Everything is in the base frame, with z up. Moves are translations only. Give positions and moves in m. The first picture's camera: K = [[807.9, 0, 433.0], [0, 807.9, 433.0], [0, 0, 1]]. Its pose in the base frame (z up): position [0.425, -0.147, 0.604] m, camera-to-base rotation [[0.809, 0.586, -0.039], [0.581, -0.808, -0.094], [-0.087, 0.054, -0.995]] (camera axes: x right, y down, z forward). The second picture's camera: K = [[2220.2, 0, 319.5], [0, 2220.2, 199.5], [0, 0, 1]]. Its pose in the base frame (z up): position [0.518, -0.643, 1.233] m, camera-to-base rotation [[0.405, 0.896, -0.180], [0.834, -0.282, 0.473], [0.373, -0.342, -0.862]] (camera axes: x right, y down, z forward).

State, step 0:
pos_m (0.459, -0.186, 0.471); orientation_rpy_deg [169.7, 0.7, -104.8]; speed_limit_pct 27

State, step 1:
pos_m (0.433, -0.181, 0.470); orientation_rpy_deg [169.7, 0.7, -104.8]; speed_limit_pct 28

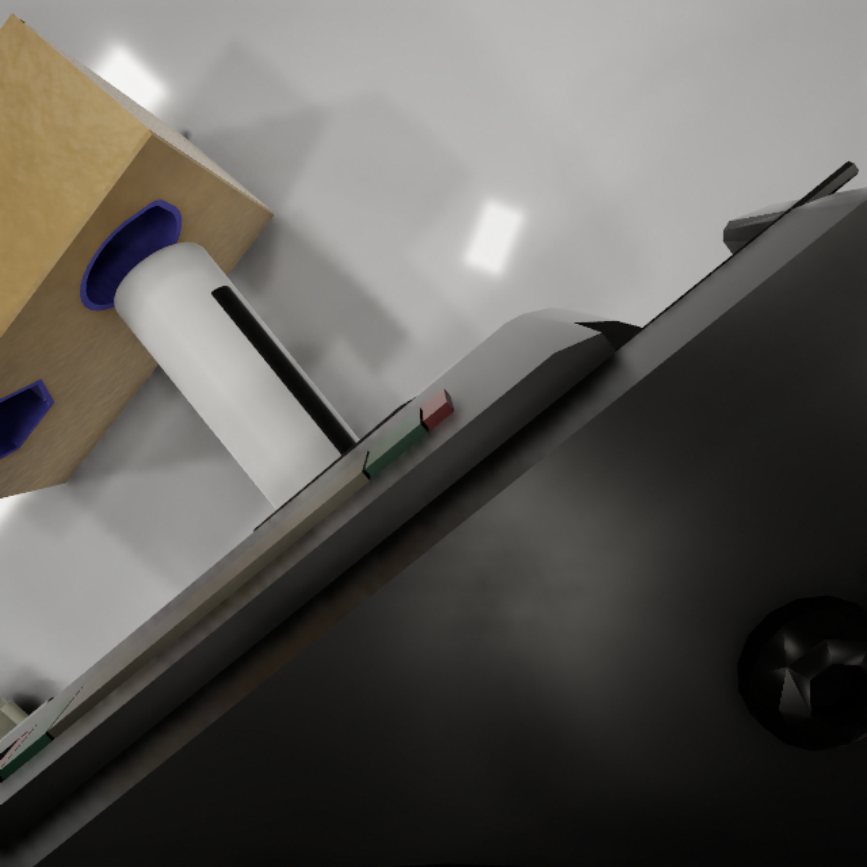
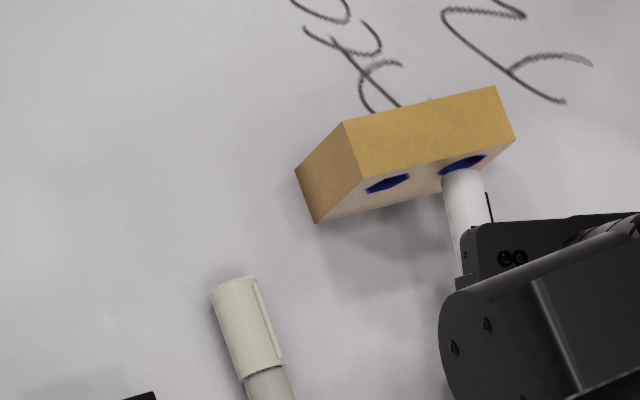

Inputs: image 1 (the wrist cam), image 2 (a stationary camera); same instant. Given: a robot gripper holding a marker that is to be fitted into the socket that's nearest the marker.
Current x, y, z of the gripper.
(0.433, -0.181, 0.470)
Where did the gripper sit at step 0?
(0.459, -0.186, 0.471)
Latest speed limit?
28%
